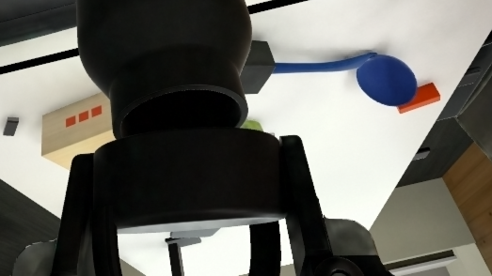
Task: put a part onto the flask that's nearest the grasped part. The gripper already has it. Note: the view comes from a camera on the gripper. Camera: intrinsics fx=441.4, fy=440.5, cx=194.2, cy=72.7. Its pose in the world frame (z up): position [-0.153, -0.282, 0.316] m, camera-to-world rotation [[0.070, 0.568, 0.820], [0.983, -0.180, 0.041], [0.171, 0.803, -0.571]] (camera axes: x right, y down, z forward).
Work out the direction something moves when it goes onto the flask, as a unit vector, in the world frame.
[0.00, 0.00, -1.00]

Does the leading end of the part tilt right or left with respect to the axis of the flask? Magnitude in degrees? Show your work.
Leading end at (187, 150)
30 mm back along its center line: (193, 247)
If it were straight, that would be at (203, 243)
The difference has a component of 11.0 px left
At about 3.37 px/mm, that's 11.0 / 3.37 = 3.3 mm
Its back end leans asin(3.3 / 30) = 6° that way, so its leading end points right
=> 6° right

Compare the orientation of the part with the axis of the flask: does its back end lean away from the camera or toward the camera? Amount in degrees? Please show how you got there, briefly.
If it were straight, the part would be seen about 65° from end-on
It's seen about 78° from end-on
Its back end leans 78 - 65 = 13° away from the camera, so its leading end points toward the camera
=> 13° away

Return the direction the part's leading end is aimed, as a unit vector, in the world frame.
[-0.23, 0.11, -0.97]

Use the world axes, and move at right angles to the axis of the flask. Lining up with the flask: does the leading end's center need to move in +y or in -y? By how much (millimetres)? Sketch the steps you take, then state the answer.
Move right ≈ -0.2 mm, along [0.01, 1.00, 0.00]
Move away from the camera ≈ 15.1 mm, along [1.00, -0.01, 0.00]
y: -0.2 × 1.0 + 15.1 × -0.01 = -0.4 mm
=> 0.4 mm -y

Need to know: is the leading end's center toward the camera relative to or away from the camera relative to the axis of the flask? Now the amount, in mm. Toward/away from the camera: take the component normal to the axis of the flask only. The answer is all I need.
15.1 mm toward

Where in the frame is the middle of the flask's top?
(181, 124)

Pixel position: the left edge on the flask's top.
(113, 136)

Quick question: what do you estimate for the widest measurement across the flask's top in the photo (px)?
137

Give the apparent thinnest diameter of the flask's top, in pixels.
66

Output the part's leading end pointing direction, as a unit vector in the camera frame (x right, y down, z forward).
[-0.07, -0.93, 0.37]

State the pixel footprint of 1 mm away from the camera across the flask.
1.3

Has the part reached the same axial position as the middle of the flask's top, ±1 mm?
No

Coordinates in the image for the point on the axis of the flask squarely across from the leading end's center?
(189, 168)

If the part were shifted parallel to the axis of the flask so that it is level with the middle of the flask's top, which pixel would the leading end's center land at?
(178, 104)
